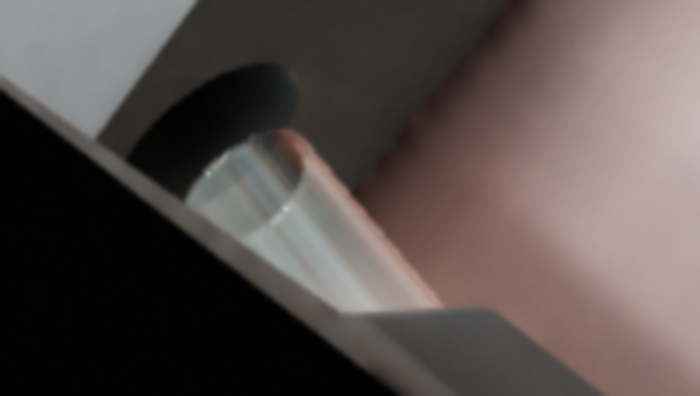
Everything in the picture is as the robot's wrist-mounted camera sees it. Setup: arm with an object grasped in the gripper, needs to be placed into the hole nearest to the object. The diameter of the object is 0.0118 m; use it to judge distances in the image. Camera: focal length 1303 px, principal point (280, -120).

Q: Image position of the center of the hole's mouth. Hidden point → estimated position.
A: (210, 144)
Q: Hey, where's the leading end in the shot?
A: (246, 188)
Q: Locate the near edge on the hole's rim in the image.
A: (177, 101)
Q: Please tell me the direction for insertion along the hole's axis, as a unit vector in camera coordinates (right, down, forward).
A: [-0.57, -0.60, 0.56]
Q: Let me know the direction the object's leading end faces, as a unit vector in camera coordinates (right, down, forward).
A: [-0.53, -0.51, 0.67]
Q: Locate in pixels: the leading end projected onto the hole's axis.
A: (226, 164)
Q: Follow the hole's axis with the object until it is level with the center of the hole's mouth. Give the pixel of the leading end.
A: (231, 168)
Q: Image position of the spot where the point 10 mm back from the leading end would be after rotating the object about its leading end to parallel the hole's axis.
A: (320, 286)
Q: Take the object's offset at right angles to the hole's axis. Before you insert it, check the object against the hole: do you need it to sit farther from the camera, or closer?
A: Closer
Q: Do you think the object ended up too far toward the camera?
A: No
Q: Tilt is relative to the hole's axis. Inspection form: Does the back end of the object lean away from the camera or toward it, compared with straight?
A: The back end leans 8.6° toward the camera.
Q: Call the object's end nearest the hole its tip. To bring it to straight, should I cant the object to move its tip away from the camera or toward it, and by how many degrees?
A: Tip toward the camera, 8.6°
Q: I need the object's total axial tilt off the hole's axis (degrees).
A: 8.6
